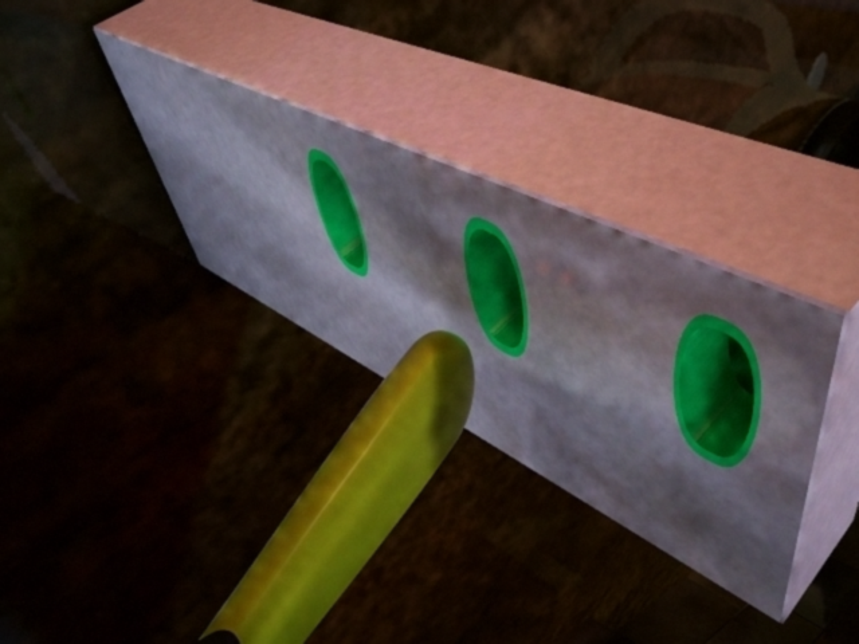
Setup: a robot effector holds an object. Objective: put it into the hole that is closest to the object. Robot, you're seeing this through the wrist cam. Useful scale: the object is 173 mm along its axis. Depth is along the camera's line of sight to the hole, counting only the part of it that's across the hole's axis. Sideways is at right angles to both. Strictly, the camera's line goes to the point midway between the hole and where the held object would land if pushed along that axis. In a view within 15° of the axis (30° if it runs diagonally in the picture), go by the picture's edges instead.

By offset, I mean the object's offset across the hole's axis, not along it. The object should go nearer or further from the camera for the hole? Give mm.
Nearer, 6 mm.

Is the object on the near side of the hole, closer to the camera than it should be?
No

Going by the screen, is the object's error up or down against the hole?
The error is down on the screen.

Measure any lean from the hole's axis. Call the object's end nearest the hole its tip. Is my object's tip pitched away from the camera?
Yes.

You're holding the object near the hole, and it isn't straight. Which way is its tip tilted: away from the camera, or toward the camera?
away

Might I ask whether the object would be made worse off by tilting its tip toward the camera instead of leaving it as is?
No

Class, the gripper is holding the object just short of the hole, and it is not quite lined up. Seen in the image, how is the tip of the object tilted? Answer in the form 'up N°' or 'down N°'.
up 9°
